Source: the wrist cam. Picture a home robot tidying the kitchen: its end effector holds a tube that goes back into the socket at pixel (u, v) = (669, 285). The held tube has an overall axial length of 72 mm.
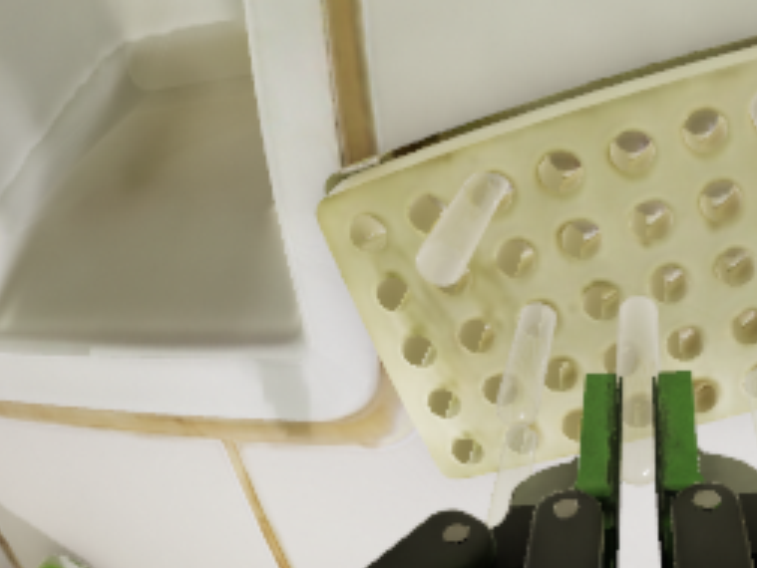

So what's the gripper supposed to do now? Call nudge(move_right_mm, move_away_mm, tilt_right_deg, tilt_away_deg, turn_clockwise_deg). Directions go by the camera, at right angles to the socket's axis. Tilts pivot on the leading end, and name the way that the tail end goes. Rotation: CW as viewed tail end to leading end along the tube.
nudge(9.4, -2.7, 0, 1, 0)

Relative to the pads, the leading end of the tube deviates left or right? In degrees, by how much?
Right, 0.1°

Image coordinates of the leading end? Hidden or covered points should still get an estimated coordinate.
[638, 313]

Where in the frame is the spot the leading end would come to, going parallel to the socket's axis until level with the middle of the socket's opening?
[638, 295]
